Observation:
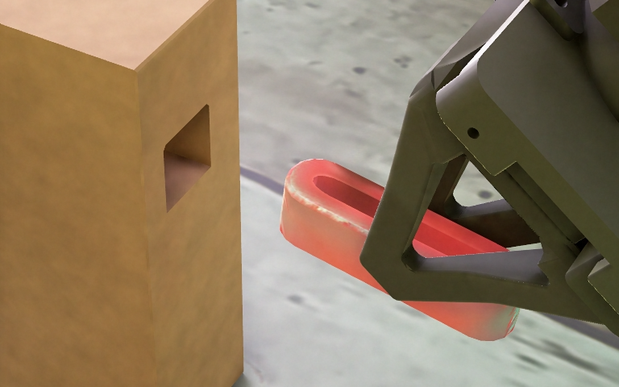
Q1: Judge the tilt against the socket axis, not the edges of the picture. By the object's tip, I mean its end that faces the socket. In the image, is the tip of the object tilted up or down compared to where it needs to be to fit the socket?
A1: up

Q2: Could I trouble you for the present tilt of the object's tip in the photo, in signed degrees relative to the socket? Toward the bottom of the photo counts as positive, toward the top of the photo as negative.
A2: -7°

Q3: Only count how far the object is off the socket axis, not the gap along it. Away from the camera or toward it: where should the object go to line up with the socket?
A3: Away from it

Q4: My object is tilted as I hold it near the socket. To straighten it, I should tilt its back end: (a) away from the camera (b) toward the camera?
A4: b

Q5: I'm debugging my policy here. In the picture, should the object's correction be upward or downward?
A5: Downward

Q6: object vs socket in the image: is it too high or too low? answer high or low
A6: high

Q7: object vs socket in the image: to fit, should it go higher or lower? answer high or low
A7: low
